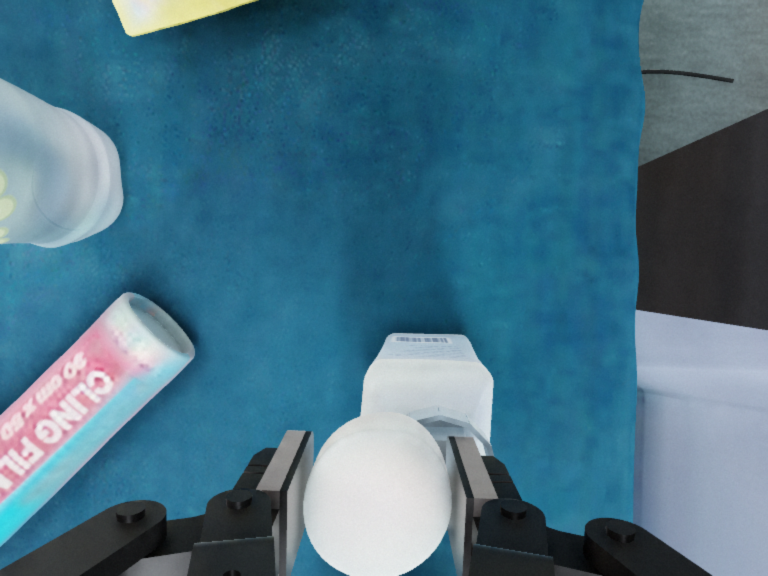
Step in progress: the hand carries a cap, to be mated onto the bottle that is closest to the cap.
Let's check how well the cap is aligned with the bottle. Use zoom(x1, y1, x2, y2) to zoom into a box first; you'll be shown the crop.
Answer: zoom(200, 206, 570, 576)
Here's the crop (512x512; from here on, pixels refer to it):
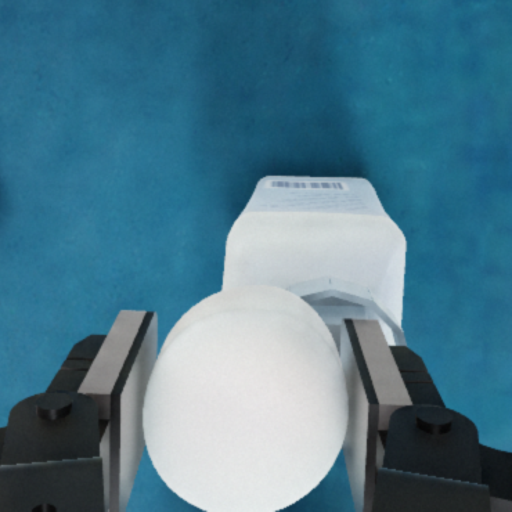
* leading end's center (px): [248, 379]
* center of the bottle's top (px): [329, 371]
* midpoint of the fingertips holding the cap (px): [246, 375]
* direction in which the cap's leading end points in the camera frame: [0.02, -0.01, 1.00]
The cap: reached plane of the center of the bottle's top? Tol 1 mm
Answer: no
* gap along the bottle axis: 6.2 mm
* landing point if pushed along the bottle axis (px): [249, 368]
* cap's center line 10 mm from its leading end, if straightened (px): [246, 401]
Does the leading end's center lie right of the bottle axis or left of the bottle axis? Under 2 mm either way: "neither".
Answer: left
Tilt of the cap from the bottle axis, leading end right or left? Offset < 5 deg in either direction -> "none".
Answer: none
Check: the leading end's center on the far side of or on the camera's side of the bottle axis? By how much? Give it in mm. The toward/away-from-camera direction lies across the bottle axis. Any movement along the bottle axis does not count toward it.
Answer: camera's side, 1.2 mm
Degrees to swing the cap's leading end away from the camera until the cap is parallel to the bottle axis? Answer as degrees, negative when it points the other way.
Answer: -1
